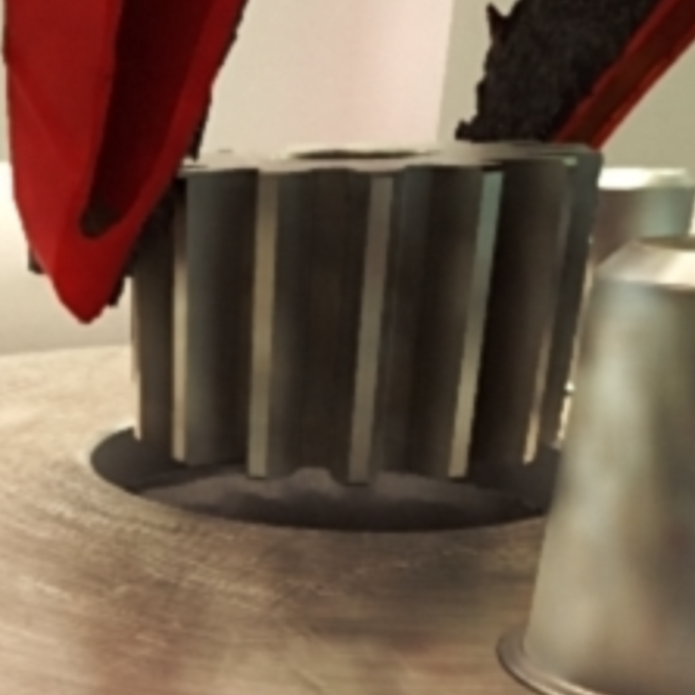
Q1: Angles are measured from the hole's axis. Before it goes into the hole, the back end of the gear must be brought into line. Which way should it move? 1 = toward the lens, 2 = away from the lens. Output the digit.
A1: 2
